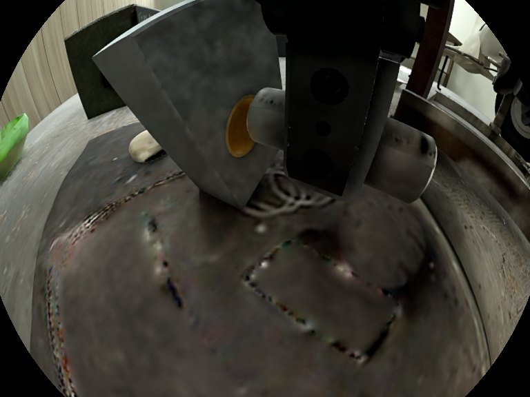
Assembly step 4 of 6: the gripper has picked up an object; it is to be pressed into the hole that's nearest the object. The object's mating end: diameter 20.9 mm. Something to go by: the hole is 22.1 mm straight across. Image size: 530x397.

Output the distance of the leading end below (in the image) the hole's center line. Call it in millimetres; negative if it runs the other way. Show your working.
Leading end at (261, 114), hole at (246, 126)
Gap along the axis ≈ 4.6 mm
Pushed straight in, it lands at (250, 112)
Its miss has a component of 15.0 px up in the image
Scale that way ≈ 2.59 px/mm
Offset = 15.0 / 2.59 = 5.8 mm
Answer: -5.8
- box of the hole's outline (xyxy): [228, 98, 261, 153]
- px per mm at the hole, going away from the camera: 1.4
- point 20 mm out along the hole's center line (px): (295, 140)
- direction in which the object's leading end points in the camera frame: [-0.86, -0.38, 0.34]
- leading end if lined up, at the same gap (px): (256, 129)
